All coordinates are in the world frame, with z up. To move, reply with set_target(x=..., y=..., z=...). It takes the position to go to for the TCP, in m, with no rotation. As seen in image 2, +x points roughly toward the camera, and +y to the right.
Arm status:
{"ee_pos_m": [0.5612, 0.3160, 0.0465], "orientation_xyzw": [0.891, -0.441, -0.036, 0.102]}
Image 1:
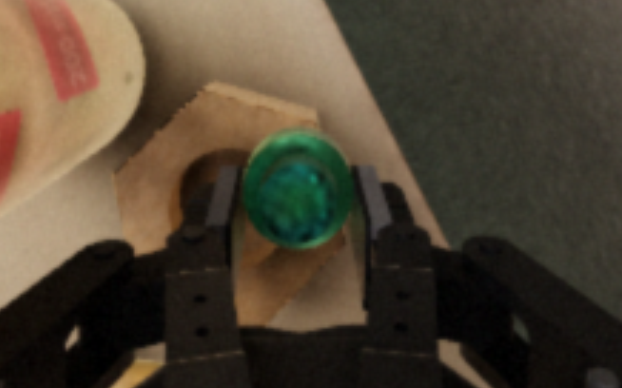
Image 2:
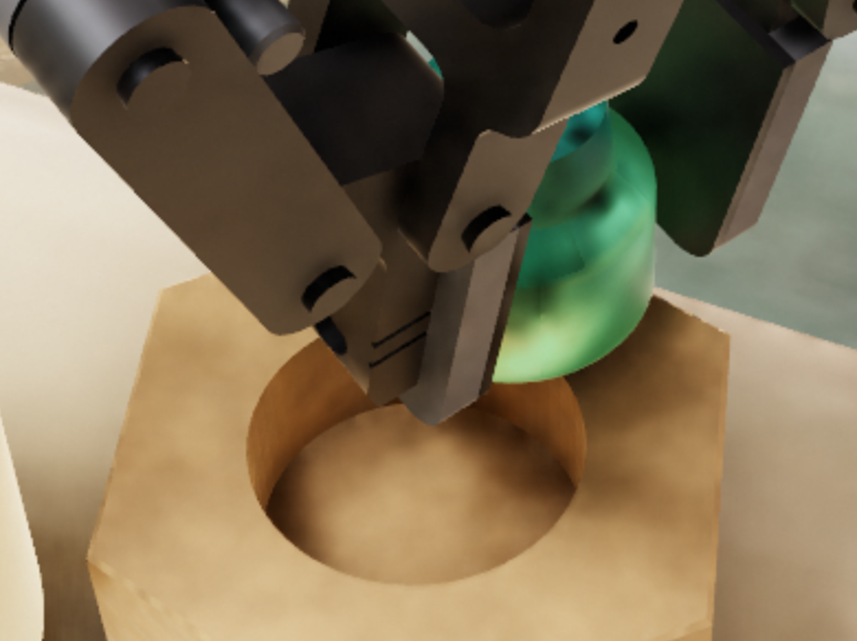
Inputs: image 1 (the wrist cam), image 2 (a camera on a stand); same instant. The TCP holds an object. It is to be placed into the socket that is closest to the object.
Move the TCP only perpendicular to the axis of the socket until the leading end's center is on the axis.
set_target(x=0.5816, y=0.3050, z=0.0465)
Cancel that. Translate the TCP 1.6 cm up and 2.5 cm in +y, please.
set_target(x=0.5612, y=0.3410, z=0.0625)
